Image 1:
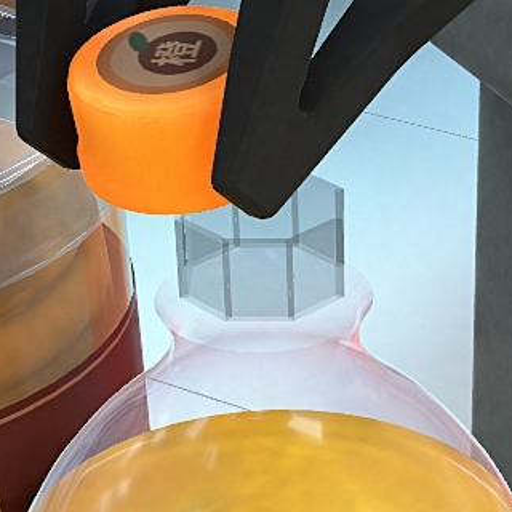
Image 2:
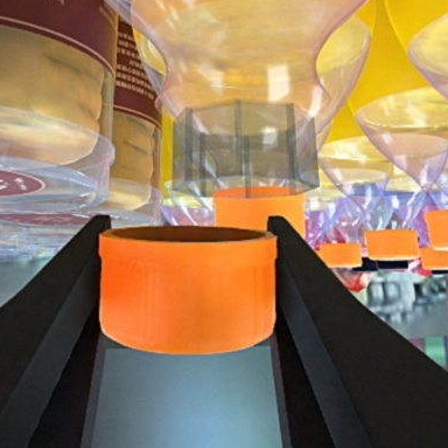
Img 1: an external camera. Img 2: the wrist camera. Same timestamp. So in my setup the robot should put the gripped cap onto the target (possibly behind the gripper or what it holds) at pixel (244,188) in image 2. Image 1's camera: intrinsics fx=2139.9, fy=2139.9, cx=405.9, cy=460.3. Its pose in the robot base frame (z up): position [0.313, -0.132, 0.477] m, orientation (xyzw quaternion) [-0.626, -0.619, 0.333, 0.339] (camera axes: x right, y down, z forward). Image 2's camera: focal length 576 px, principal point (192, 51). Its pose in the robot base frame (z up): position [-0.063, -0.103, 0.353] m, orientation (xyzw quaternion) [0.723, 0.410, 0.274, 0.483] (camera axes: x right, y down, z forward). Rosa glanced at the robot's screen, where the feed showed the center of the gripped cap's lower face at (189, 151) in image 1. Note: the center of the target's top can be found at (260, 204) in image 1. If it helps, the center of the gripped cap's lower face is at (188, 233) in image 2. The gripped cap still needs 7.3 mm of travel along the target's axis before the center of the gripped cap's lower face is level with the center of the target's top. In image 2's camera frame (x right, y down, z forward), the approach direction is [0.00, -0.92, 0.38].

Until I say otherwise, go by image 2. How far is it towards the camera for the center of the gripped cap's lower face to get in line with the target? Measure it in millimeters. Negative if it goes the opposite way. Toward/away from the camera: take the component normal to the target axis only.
2.6
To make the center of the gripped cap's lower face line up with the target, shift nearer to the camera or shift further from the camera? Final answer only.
nearer
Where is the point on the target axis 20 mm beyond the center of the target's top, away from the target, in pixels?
(248, 311)
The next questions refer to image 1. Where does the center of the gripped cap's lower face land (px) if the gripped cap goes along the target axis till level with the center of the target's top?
(192, 196)
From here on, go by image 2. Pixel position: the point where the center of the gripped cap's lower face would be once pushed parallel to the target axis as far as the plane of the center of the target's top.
(188, 191)
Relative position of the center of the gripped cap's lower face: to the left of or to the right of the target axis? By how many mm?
left, 10.1 mm
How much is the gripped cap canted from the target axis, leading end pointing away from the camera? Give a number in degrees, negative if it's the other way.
-10.6
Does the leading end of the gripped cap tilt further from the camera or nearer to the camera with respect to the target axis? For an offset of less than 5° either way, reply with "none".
nearer
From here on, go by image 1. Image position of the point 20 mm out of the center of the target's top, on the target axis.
(255, 76)
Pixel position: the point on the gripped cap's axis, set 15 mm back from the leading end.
(172, 62)
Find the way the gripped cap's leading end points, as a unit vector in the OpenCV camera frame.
[0.10, 0.74, 0.67]
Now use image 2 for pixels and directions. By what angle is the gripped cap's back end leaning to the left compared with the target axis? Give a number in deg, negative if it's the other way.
1.0
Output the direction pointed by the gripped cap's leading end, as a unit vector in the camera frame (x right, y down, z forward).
[0.01, -0.98, 0.21]
